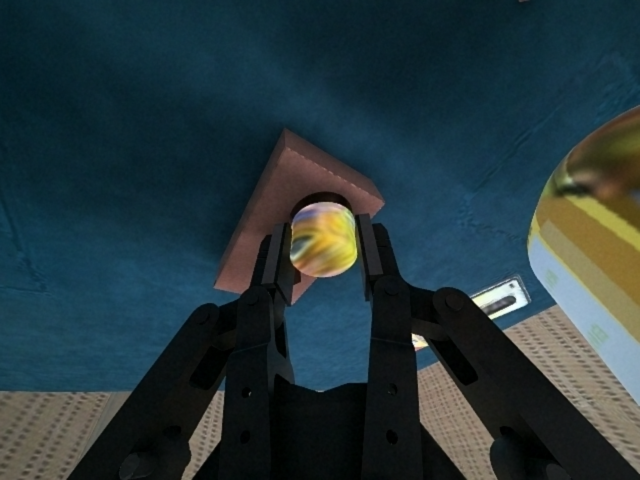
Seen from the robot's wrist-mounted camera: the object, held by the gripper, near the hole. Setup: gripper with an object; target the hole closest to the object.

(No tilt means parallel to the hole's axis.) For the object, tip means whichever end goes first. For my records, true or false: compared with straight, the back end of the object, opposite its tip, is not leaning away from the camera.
False
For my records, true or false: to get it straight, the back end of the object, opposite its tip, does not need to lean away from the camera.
True
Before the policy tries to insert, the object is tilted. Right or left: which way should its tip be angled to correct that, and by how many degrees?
Left, 8 degrees
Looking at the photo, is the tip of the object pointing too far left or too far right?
It's pointing too far right.
